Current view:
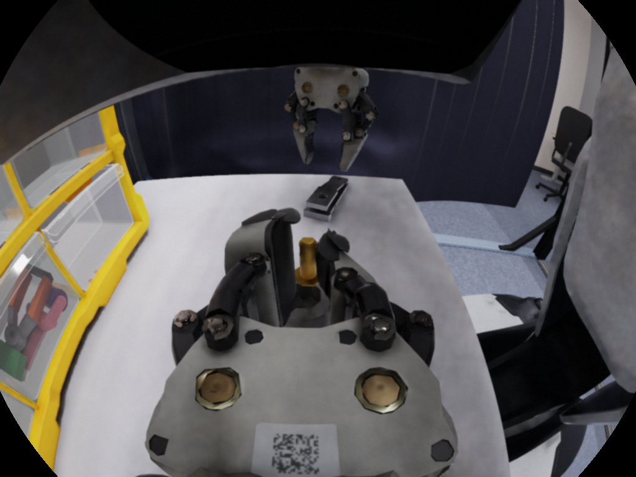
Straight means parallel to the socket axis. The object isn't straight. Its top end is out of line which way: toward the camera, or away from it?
away

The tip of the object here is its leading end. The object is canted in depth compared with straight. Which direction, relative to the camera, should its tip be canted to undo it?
Away from the camera

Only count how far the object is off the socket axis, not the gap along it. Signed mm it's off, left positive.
-3 mm

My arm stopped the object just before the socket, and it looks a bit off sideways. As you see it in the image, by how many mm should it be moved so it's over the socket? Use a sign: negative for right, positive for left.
+3 mm
